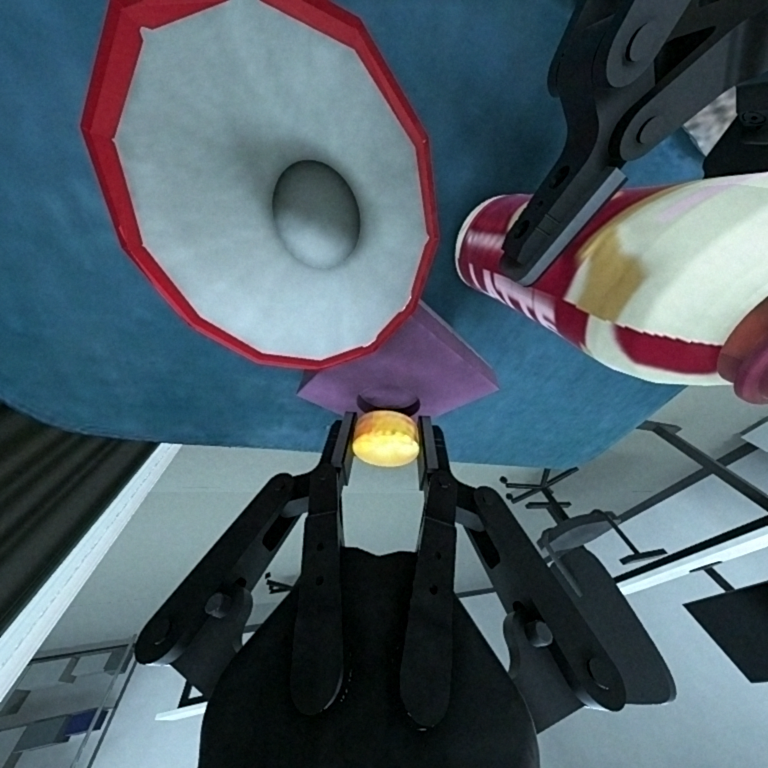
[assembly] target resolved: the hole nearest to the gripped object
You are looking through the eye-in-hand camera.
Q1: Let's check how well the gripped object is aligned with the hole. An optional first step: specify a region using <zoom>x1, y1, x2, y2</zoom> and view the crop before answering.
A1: <zoom>310, 350, 440, 480</zoom>
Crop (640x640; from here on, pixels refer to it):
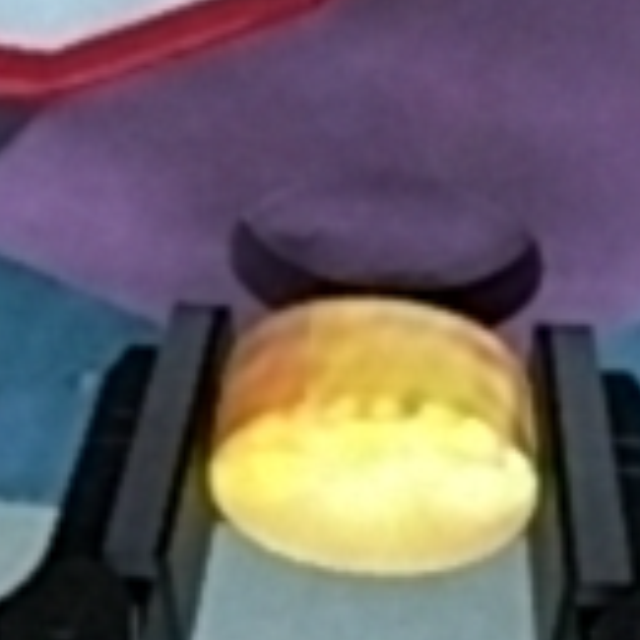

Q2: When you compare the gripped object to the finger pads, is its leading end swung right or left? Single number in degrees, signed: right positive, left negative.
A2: 0

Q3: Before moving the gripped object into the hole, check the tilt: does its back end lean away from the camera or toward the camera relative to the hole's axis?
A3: toward

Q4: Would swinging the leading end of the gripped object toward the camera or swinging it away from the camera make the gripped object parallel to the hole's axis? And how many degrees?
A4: toward, 10 degrees

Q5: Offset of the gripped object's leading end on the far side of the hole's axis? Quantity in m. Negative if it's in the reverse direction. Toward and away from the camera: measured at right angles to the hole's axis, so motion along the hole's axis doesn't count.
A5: -0.0032

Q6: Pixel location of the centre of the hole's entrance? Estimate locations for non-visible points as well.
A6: (385, 268)

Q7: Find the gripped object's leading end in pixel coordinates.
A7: (374, 387)

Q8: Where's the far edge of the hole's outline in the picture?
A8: (379, 345)

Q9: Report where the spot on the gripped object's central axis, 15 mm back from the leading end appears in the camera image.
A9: (368, 491)

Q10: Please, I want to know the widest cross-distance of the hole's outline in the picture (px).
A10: 317 px

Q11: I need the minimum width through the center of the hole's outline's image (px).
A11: 171 px

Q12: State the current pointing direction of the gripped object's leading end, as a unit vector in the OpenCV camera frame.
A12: [0.06, -0.67, 0.74]

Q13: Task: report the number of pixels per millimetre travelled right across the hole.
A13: 7.1

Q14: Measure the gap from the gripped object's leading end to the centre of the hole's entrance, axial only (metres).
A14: 0.0199 m

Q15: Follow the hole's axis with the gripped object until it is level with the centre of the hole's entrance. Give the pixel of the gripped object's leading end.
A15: (384, 256)

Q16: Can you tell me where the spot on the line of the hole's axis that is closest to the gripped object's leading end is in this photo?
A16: (375, 398)
